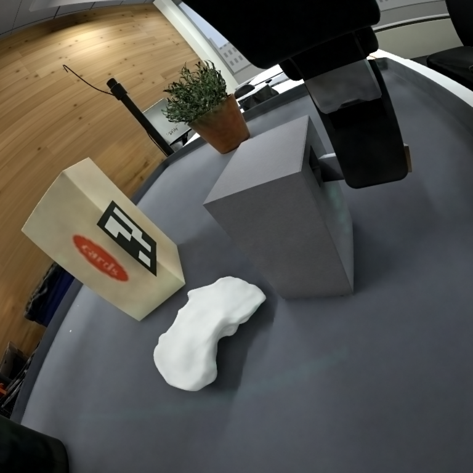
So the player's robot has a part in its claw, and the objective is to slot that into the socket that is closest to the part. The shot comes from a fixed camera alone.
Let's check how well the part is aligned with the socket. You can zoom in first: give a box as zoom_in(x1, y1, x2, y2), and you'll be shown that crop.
zoom_in(270, 120, 430, 280)
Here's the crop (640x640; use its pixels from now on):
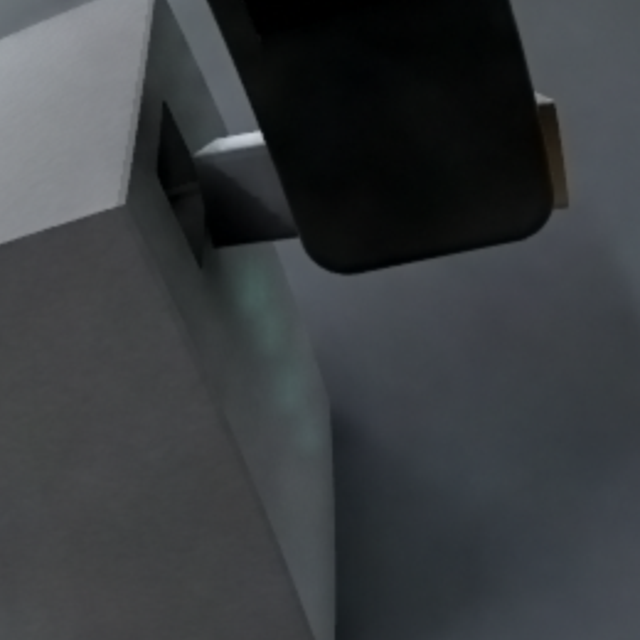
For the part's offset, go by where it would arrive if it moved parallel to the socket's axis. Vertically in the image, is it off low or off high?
Low
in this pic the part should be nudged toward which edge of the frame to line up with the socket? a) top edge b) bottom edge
a
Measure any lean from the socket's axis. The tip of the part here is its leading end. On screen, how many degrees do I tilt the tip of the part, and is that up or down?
6.9°, down
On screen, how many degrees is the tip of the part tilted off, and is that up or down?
6.9°, up
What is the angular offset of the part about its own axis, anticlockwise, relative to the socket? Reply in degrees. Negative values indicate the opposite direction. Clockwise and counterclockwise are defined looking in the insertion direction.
-23.1
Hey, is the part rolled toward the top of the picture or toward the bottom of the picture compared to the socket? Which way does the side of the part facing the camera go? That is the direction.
up
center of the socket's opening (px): [182, 181]
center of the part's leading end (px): [216, 191]
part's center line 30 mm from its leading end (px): [531, 149]
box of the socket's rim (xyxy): [155, 96, 205, 273]
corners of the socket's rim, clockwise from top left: [163, 96], [205, 186], [202, 273], [155, 174]
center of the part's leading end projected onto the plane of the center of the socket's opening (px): [190, 198]
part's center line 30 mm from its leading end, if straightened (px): [521, 109]
